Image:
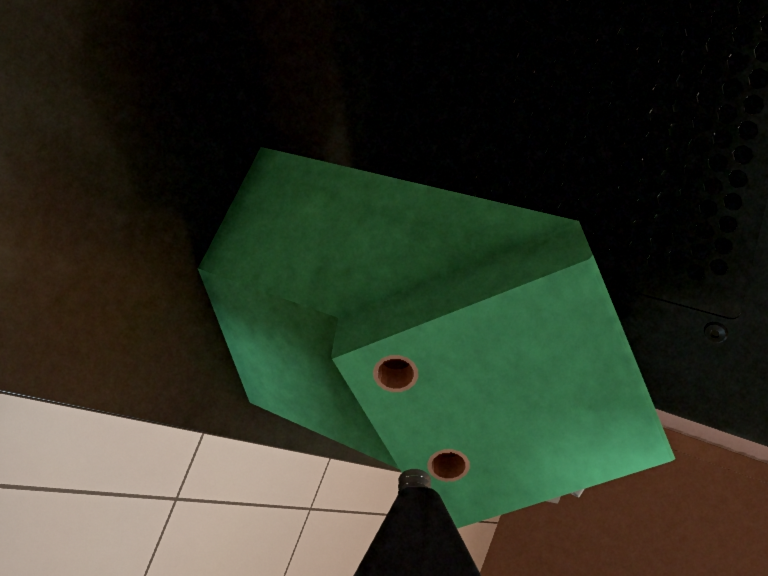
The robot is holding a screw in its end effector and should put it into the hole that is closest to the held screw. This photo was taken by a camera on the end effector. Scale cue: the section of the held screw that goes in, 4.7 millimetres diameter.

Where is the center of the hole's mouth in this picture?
(395, 373)

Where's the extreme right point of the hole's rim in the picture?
(414, 374)

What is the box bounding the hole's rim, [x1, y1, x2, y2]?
[377, 358, 413, 388]

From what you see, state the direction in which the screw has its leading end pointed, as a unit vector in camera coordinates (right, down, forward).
[0.04, -0.54, 0.84]

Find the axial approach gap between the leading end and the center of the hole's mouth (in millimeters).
28.6 mm

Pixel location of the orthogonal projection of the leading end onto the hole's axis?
(389, 487)

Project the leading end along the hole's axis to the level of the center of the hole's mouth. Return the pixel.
(416, 364)

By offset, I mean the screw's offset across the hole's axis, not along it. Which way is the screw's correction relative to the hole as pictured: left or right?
Left

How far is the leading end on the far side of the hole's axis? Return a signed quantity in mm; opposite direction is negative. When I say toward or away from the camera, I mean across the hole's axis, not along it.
-2.2

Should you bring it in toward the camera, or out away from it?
Out away from it

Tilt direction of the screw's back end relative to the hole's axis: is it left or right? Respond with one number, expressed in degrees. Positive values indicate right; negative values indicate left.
0
